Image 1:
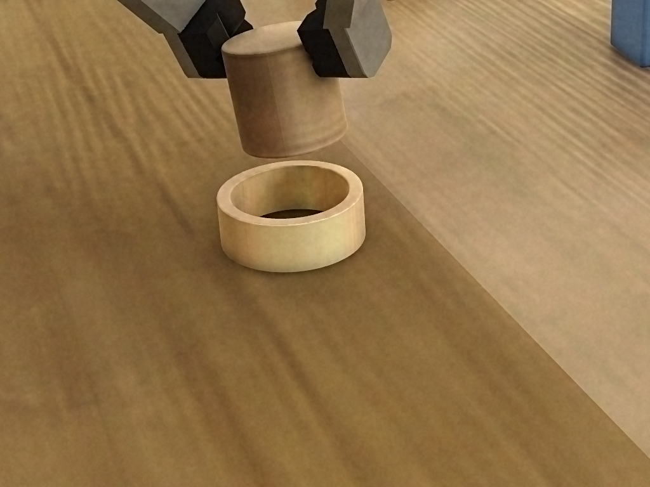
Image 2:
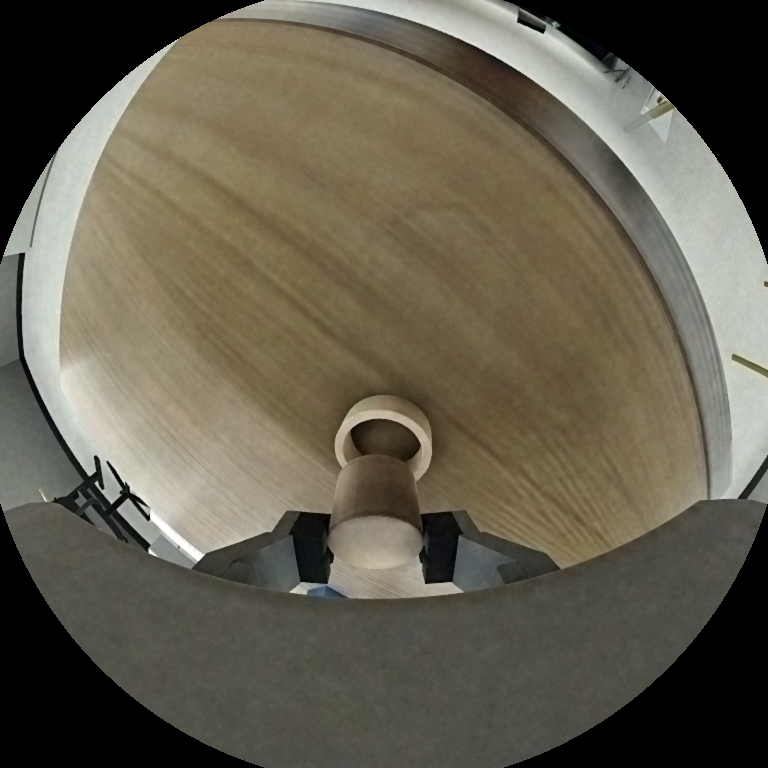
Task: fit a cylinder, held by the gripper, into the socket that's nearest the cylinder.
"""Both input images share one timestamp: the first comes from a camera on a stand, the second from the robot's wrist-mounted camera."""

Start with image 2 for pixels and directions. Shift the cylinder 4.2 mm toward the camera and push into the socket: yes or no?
No. Swing the cylinder's rear end 8° left, pivoting on its leading end. Then make that move, and slide it straight in.
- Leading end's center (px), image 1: (295,139)
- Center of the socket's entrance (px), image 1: (289,191)
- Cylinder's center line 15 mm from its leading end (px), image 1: (285,87)
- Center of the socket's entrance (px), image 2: (382,454)
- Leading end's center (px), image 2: (376,483)
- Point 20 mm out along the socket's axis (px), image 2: (374,486)
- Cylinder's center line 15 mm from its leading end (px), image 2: (376,513)
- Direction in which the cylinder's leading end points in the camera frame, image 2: [-0.01, -0.37, 0.93]
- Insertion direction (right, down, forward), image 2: [0.13, -0.36, 0.93]
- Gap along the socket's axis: 13.8 mm
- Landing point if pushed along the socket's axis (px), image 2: (381,462)
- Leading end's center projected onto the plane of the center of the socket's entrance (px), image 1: (298,185)
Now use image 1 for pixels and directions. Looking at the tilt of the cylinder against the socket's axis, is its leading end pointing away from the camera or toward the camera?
Toward
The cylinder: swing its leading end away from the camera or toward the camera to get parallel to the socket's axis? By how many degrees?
5° away
